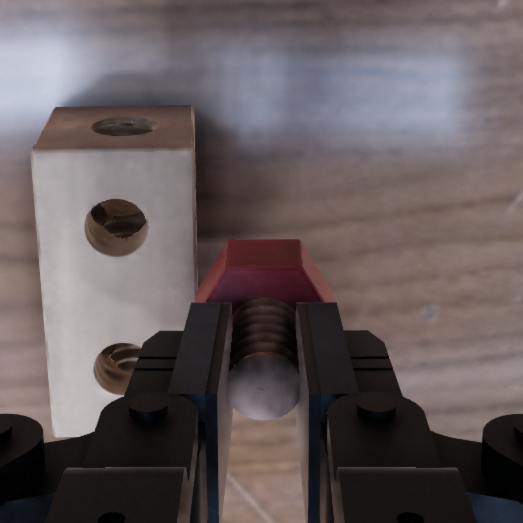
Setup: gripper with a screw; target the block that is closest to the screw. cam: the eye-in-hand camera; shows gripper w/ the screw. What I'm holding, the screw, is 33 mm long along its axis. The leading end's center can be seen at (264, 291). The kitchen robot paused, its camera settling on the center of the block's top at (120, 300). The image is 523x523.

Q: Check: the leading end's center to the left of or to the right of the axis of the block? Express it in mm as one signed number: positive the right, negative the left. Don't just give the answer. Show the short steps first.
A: Leading end at (264, 291), block at (120, 300)
Gap along the axis ≈ 2.2 mm
Pushed straight on, it lands at (263, 286)
Its miss has a component of 143.5 px to the right
Scale that way ≈ 5.24 px/mm
Offset = 143.5 / 5.24 = 27.4 mm
Answer: 27.4
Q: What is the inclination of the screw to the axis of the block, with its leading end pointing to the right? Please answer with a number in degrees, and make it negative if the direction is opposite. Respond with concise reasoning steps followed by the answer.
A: Leading end at (264, 291)
30 mm back along its center line: (263, 381)
If it were straight, that would be at (277, 376)
The difference has a component of 13.9 px to the left
At about 6.24 px/mm, that's 13.9 / 6.24 = 2.2 mm
Its tail end leans asin(2.2 / 30) = 4° that way, so its leading end points to the right
Answer: 4
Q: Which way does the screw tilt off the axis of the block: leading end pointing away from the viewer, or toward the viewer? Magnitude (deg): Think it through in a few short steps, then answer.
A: Leading end at (264, 291)
30 mm back along its center line: (263, 381)
If it were straight, that would be at (277, 376)
The difference has a component of 5.2 px away from the viewer
At about 5.47 px/mm, that's 5.2 / 5.47 = 1.0 mm
Its tail end leans asin(1.0 / 30) = 2° that way, so its leading end points toward the viewer
Answer: toward, 2°
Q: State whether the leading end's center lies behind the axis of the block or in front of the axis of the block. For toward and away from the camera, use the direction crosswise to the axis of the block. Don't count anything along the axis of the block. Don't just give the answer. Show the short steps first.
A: Leading end at (264, 291), block at (120, 300)
Gap along the axis ≈ 2.2 mm
Pushed straight on, it lands at (263, 286)
Its miss has a component of 12.8 px toward the viewer
Scale that way ≈ 4.71 px/mm
Offset = 12.8 / 4.71 = 2.7 mm
Answer: in front
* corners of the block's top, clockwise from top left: (28, 149), (195, 146), (200, 434), (52, 439)
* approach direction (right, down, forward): [-0.07, -0.32, 0.94]
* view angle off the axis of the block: 27°
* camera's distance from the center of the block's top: 18.2 cm
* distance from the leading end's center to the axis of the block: 27.5 mm
